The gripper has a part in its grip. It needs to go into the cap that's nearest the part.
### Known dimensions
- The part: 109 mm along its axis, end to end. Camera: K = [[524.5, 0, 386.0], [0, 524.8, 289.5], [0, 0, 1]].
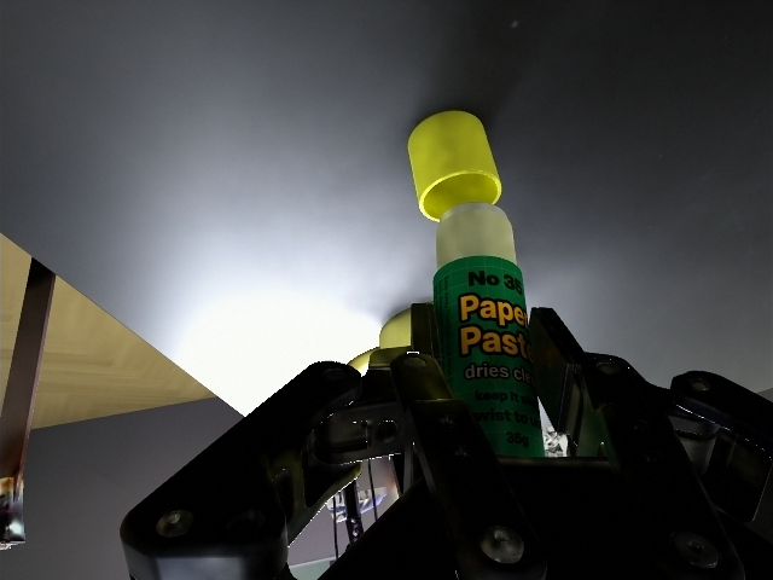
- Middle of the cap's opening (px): (460, 198)
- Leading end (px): (472, 223)

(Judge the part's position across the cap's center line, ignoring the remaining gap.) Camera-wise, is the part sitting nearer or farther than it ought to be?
farther

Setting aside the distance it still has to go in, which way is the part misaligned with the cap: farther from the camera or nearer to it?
Farther
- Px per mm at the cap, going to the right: 2.8
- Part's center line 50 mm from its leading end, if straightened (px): (506, 352)
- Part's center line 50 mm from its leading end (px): (482, 349)
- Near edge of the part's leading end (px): (467, 201)

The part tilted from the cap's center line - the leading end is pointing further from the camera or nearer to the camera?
Further
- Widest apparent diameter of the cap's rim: 77 px
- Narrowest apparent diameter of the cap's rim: 44 px

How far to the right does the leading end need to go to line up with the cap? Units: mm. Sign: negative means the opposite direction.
-2.1

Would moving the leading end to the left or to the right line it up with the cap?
Left

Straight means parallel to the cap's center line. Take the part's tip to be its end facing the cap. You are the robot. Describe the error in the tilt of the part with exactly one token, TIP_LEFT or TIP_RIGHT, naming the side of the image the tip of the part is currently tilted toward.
TIP_RIGHT

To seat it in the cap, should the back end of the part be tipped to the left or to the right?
right
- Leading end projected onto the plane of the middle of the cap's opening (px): (467, 201)
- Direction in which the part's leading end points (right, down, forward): [0.03, -0.86, 0.52]
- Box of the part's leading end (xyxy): [438, 200, 507, 243]
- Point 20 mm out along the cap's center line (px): (472, 244)
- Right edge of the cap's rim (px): (498, 187)
